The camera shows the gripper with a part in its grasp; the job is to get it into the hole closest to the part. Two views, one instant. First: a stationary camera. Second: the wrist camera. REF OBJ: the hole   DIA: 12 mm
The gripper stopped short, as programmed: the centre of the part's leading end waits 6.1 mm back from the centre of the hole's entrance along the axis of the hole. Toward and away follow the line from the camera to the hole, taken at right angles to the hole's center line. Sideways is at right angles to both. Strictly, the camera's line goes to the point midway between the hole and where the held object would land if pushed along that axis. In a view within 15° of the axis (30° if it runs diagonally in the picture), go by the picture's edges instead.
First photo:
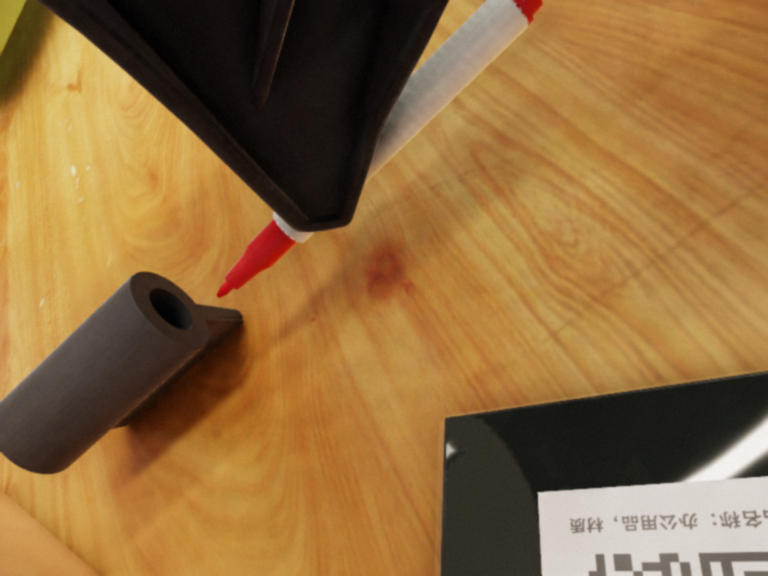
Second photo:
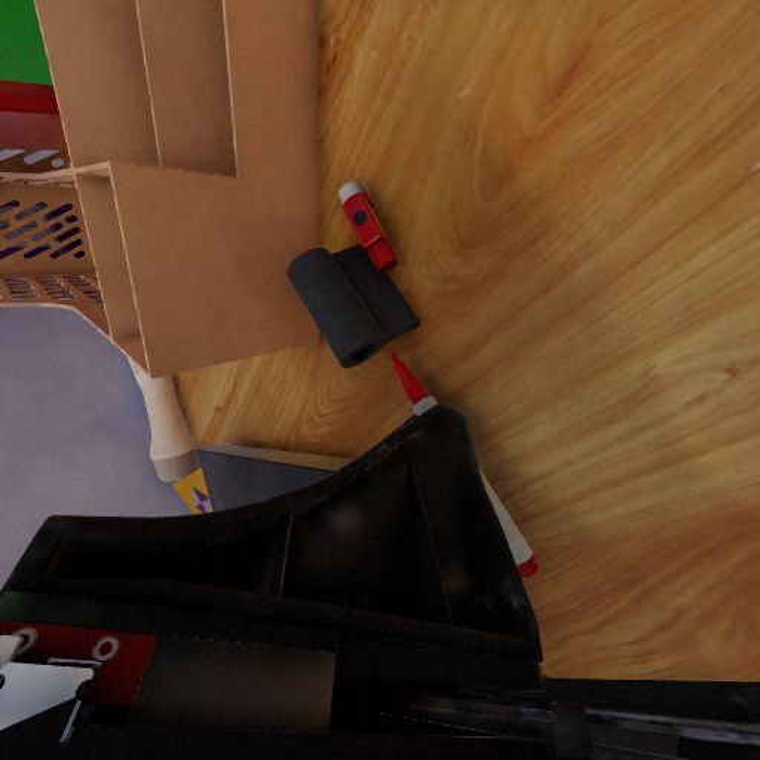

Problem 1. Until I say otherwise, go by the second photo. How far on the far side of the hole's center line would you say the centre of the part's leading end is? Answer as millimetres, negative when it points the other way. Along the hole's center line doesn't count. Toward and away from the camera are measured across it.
+3.9
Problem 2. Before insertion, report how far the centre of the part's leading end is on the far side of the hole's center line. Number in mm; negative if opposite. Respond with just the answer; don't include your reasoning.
+3.9
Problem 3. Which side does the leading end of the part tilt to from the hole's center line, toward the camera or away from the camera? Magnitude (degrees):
Away, 2 degrees
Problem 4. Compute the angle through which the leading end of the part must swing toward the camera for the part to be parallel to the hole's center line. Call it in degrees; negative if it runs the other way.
+2
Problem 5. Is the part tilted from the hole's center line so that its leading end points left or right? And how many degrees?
Right, 1 degree
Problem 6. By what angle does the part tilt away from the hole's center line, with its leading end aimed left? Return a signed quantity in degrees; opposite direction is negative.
-1
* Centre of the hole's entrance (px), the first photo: [171, 308]
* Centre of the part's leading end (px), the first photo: [218, 296]
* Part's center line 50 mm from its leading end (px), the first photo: [368, 148]
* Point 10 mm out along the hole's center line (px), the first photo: [202, 280]
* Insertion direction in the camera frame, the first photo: [-0.75, 0.63, 0.20]
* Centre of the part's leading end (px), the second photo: [392, 354]
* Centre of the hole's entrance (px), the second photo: [363, 352]
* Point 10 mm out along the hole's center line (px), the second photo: [376, 372]
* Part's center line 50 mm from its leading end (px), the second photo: [457, 458]
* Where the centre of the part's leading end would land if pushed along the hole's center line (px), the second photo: [384, 342]
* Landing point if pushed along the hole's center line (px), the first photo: [200, 312]
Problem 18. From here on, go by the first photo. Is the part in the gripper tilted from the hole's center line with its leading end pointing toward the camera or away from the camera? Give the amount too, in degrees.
Away, 1 degree
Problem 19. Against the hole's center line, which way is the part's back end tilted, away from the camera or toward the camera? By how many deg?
Toward, 1 degree
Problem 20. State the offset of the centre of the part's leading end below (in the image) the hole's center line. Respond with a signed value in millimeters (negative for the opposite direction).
+5.1
